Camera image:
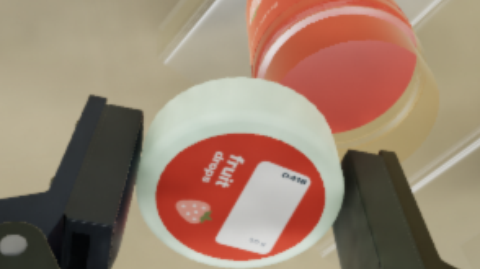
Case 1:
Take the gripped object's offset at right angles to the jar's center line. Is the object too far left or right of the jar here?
left
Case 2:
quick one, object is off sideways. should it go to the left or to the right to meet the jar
to the right
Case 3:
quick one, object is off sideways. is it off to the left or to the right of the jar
to the left
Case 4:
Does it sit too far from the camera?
Yes.
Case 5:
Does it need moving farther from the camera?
No.
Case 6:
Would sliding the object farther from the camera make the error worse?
Yes
